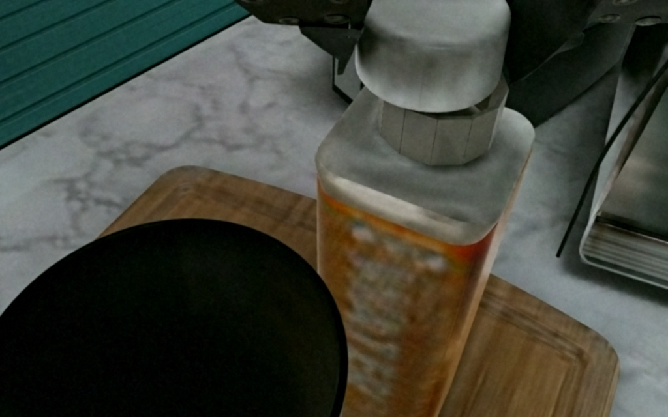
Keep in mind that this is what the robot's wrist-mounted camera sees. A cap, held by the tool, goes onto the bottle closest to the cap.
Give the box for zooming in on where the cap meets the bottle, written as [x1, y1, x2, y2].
[270, 0, 540, 270]
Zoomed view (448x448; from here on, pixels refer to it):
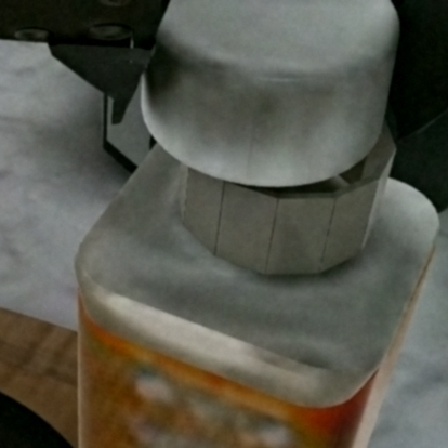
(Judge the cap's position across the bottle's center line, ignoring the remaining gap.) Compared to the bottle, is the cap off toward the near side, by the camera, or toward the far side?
Toward the far side, 1.8 mm.
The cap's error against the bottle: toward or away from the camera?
Away
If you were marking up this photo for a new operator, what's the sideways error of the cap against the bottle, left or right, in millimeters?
Left, 5.5 mm
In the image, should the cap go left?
No
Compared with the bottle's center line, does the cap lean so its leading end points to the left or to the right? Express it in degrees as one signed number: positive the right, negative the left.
0
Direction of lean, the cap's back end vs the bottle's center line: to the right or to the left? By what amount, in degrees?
0°
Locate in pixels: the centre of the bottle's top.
[289, 132]
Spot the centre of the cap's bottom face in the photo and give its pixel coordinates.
[260, 113]
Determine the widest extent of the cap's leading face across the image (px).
240 px
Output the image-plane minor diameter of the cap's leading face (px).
142 px
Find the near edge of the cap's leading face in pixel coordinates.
[246, 189]
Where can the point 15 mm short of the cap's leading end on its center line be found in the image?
[271, 38]
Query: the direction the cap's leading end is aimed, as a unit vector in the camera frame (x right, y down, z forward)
[-0.02, 0.67, 0.74]
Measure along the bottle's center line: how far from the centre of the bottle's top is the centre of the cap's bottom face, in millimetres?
1.9 mm
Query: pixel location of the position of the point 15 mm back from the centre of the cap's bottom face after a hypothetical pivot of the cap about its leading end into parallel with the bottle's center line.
[271, 38]
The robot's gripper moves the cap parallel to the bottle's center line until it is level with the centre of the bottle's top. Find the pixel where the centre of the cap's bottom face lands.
[258, 122]
